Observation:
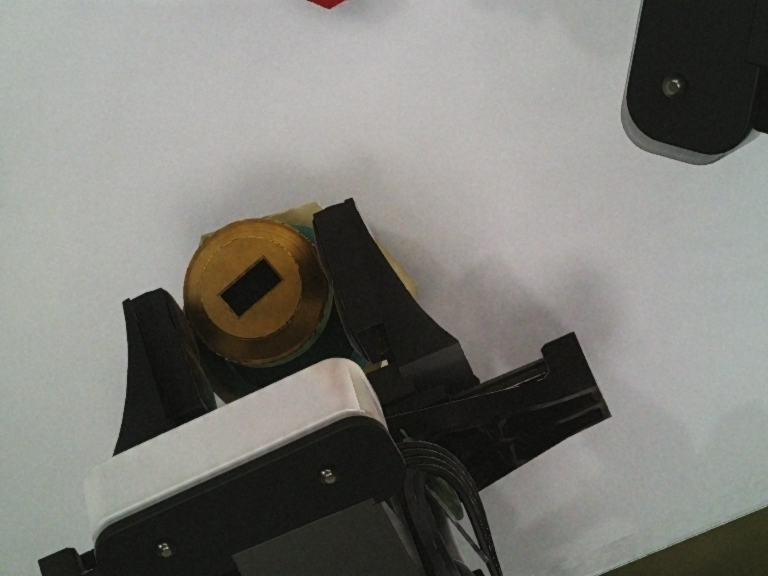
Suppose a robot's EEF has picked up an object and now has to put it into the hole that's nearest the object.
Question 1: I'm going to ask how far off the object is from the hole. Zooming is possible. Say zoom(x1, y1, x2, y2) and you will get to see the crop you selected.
zoom(90, 160, 410, 480)
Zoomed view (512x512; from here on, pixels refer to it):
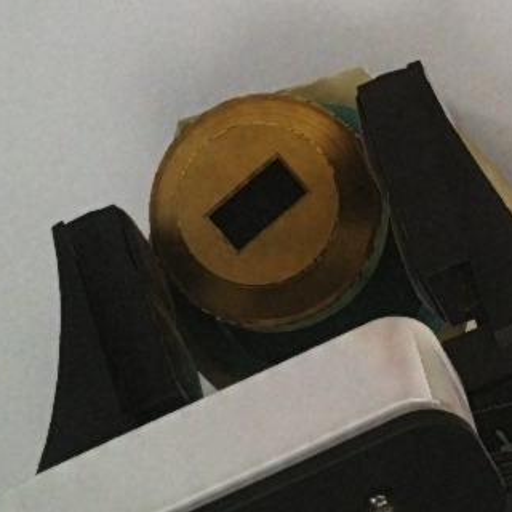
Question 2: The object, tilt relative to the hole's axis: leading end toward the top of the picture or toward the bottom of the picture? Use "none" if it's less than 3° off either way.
down
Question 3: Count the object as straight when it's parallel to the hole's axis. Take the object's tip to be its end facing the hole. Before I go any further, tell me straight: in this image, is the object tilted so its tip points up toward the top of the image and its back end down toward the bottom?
No
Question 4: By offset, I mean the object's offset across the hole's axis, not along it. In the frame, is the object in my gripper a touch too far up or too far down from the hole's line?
up
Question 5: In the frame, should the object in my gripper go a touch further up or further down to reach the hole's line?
down
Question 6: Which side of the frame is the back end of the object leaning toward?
Left
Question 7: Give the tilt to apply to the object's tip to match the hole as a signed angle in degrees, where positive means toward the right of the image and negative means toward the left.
-2.1°
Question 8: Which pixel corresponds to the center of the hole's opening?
[313, 252]
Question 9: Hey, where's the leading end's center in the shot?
[273, 216]
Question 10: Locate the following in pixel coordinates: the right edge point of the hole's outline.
[434, 251]
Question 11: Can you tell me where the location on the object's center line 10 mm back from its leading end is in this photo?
[263, 209]
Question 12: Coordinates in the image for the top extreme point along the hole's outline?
[314, 132]
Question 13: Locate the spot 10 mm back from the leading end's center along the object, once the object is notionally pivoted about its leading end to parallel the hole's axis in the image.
[265, 212]
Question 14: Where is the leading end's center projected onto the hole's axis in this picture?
[312, 251]
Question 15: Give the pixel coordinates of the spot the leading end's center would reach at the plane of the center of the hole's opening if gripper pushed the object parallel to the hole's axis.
[275, 217]
